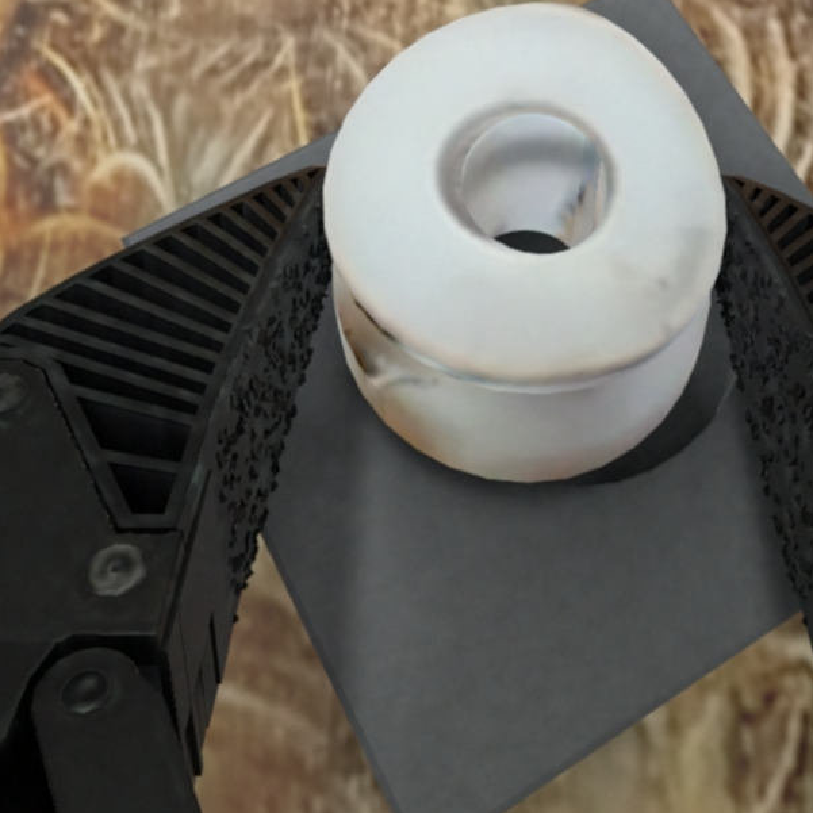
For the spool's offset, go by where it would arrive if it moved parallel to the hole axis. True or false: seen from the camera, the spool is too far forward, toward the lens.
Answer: True

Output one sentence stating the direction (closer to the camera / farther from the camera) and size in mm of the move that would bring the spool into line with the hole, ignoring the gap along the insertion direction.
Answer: Move it 2.5 mm farther from the camera.

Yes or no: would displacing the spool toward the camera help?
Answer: No

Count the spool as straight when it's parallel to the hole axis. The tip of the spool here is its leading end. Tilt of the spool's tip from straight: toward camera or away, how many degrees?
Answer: Toward, 9°

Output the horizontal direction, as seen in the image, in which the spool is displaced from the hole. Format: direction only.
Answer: left

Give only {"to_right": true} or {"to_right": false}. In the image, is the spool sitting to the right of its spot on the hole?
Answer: {"to_right": false}

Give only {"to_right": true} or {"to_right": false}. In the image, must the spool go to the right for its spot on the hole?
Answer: {"to_right": true}
